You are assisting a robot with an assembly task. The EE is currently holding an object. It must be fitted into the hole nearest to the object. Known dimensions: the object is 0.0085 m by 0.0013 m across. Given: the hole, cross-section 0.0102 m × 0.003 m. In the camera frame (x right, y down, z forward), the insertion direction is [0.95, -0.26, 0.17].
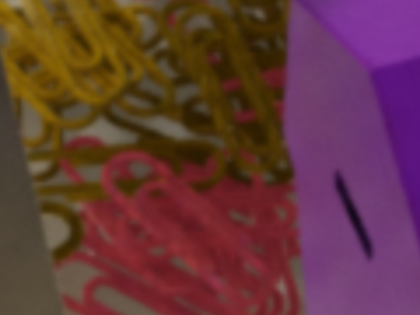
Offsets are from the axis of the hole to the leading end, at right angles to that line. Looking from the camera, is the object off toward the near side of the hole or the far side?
Far side

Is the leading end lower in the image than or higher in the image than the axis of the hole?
higher

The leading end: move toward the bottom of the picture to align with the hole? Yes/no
yes

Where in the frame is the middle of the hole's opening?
(353, 215)

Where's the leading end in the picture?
(83, 222)

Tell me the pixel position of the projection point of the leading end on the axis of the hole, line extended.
(104, 284)

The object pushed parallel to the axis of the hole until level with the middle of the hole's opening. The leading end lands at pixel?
(329, 155)

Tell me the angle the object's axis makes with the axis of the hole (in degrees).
1
